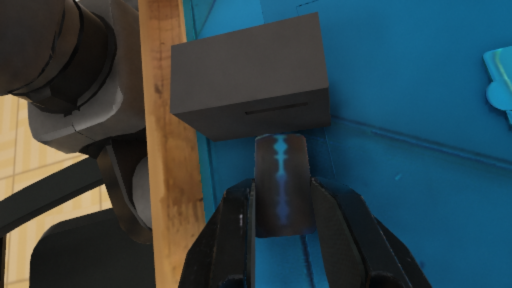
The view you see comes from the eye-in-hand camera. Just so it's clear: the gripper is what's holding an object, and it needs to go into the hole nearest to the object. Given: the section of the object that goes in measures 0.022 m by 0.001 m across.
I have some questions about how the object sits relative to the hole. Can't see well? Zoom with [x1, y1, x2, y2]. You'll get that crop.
[160, 60, 370, 270]
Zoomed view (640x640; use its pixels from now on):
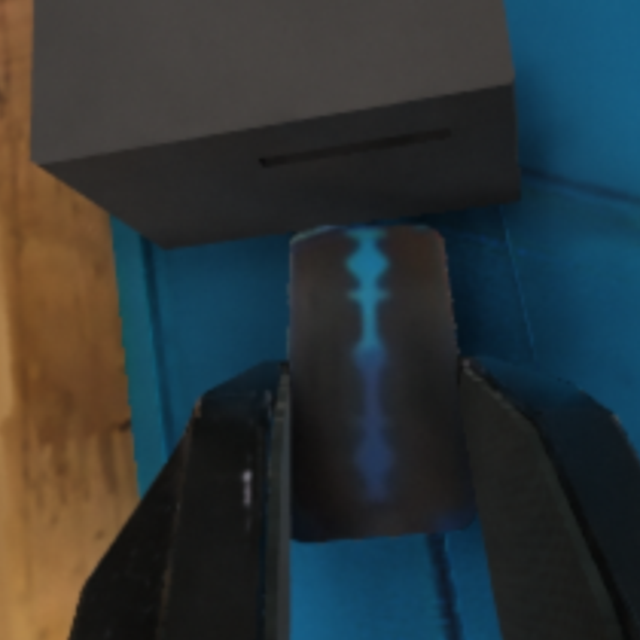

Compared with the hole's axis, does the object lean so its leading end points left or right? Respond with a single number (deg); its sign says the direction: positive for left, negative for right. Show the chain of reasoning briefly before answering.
Leading end at (366, 225)
30 mm back along its center line: (374, 447)
If it were straight, that would be at (387, 452)
The difference has a component of 12.7 px left
At about 8.15 px/mm, that's 12.7 / 8.15 = 1.6 mm
Its tail end leans asin(1.6 / 30) = 3° that way, so its leading end points right
=> -3

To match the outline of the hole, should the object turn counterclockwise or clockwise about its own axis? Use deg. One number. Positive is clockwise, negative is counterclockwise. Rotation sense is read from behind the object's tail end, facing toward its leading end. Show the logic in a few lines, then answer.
Across its leading end, its midline runs from (294, 226) to (438, 225)
Matched to the hole, that would run from (296, 233) to (439, 217)
So it's rolled about 14° clockwise
=> -14

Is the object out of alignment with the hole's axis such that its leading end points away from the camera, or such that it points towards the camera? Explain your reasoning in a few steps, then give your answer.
If it were straight, the object would be seen about 72° from end-on
It's seen about 63° from end-on
Its tail end leans 72 - 63 = 9° towards the camera, so its leading end points away from the camera
=> away

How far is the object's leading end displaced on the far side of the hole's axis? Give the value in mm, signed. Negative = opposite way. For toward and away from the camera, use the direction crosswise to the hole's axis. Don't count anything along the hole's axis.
+11.2

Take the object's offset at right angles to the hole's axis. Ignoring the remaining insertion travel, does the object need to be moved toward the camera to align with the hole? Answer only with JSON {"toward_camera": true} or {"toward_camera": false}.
{"toward_camera": true}

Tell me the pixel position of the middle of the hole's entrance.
(353, 148)

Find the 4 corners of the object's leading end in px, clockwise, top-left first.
(294, 224), (439, 223), (438, 226), (294, 228)

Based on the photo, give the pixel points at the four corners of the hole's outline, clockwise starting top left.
(257, 158), (449, 127), (452, 137), (264, 167)

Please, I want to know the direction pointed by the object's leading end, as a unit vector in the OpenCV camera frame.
[0.00, -0.91, 0.42]

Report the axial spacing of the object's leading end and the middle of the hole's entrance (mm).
6.7 mm

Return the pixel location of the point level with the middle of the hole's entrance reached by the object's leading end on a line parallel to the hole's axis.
(362, 179)
